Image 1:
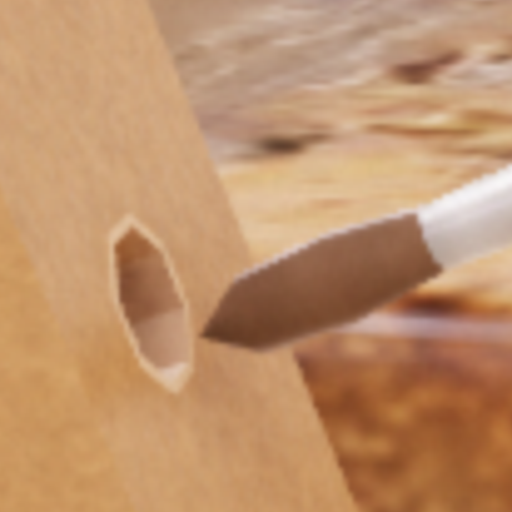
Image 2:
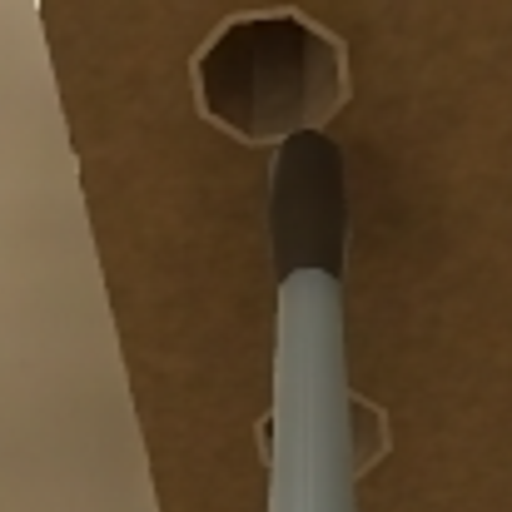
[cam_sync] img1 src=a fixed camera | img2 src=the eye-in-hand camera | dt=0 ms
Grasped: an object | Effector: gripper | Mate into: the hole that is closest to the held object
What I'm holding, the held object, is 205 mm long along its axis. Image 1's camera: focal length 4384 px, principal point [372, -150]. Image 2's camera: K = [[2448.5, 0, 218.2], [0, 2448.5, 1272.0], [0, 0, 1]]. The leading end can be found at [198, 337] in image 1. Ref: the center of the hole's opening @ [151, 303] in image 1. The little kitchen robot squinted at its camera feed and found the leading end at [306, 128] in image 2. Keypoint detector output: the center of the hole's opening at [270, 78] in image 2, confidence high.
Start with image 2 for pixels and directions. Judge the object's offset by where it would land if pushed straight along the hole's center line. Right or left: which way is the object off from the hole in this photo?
It's off to the right.
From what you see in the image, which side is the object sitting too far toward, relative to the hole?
The right
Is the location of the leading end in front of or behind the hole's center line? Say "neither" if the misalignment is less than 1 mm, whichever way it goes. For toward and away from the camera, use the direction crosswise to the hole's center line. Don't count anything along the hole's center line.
Behind
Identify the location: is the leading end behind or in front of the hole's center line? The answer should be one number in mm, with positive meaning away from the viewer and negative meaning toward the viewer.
+3
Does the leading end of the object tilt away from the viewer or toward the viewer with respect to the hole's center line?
Away
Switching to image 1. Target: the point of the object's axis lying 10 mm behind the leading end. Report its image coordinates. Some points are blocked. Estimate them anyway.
[328, 283]
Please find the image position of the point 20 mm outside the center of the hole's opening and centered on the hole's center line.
[422, 214]
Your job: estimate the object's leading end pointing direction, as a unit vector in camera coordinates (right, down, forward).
[-0.87, 0.39, 0.29]
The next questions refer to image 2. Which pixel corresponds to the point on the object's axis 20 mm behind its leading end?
[310, 311]
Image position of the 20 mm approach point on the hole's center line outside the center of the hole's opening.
[270, 279]
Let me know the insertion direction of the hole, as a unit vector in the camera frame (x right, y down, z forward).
[0.01, -0.91, 0.41]
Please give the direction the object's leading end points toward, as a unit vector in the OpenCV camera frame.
[0.00, -0.88, 0.48]
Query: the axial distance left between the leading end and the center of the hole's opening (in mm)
1
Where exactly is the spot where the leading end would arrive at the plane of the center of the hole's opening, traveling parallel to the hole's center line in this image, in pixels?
[306, 116]
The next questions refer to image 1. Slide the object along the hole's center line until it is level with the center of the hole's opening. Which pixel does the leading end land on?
[182, 342]
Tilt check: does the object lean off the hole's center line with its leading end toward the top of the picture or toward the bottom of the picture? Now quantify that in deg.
4° down
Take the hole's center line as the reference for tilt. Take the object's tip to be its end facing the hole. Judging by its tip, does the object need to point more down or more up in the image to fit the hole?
up
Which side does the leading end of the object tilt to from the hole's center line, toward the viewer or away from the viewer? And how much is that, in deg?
0°
